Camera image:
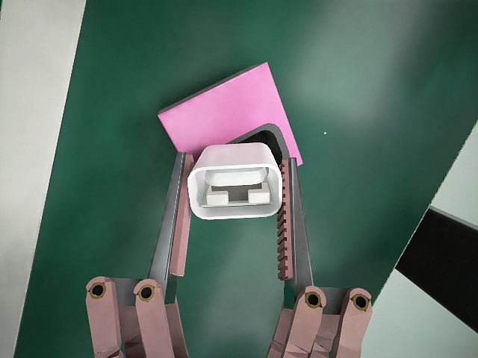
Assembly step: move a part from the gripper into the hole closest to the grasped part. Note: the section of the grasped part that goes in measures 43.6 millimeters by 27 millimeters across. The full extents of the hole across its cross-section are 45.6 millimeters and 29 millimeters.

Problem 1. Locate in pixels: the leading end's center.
(236, 163)
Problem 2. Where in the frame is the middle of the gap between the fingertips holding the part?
(236, 162)
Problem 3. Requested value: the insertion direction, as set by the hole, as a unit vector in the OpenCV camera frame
[-0.25, -0.32, 0.91]
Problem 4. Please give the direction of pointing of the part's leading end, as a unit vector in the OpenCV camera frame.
[0.01, -0.36, 0.93]
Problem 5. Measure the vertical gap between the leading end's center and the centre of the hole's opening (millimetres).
7.9 mm
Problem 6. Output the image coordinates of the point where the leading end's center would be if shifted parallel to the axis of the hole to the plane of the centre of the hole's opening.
(233, 160)
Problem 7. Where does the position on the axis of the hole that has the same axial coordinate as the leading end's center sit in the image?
(252, 163)
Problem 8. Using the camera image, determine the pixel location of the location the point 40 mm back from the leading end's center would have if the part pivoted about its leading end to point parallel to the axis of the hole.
(256, 184)
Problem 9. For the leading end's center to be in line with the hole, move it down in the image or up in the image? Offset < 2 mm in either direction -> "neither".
neither
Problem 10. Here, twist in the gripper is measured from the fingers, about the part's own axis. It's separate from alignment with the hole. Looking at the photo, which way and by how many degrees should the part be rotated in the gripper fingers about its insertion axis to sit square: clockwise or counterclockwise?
clockwise, 6°
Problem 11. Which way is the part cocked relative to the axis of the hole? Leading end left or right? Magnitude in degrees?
right, 15°
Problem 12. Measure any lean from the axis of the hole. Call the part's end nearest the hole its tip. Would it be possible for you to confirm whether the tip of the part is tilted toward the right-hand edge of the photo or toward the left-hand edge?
It is tilted toward the right-hand edge.
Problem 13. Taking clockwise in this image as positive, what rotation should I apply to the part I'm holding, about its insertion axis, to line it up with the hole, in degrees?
-21°
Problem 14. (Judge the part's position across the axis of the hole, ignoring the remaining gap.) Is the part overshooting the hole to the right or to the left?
left
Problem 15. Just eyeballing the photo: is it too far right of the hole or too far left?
It's too far left.
